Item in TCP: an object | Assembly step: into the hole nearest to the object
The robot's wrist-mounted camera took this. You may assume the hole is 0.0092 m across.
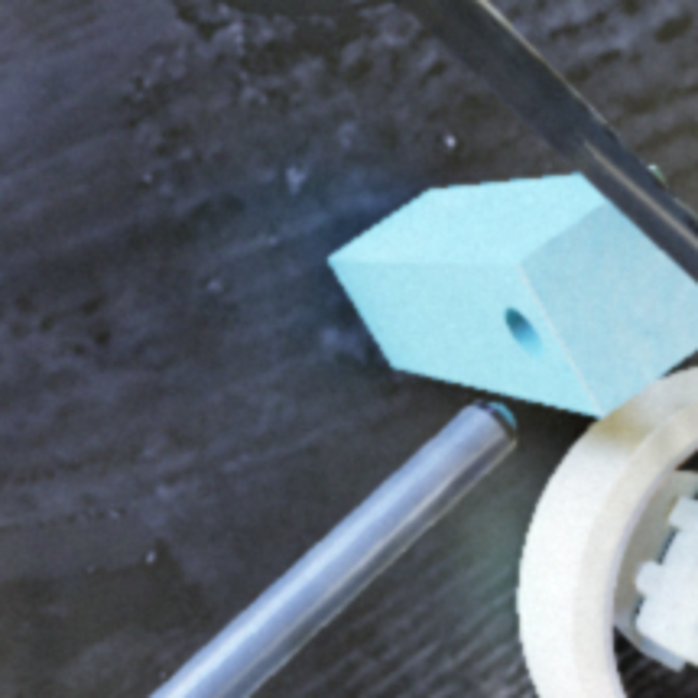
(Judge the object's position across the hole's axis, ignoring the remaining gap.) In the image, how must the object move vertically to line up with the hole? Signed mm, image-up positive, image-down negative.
+7.4 mm

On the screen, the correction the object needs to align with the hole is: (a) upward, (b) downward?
(a) upward

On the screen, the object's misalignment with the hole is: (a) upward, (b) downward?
(b) downward

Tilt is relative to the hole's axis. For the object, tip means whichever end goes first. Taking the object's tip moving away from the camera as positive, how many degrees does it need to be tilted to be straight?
-6.5°

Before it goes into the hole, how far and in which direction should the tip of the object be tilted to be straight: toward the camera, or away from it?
6.5° toward the camera

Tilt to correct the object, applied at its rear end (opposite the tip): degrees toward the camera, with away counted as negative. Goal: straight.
-6.5°

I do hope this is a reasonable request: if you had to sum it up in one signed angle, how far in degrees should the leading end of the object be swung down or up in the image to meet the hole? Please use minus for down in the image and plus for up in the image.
-6.7°

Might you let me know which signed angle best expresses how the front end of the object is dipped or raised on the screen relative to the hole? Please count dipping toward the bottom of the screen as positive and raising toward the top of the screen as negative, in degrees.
-6.7°

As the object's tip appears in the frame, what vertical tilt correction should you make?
Tip tilted down

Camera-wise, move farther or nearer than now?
Farther

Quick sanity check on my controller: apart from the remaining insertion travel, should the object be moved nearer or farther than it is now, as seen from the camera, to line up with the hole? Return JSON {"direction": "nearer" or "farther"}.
{"direction": "farther"}
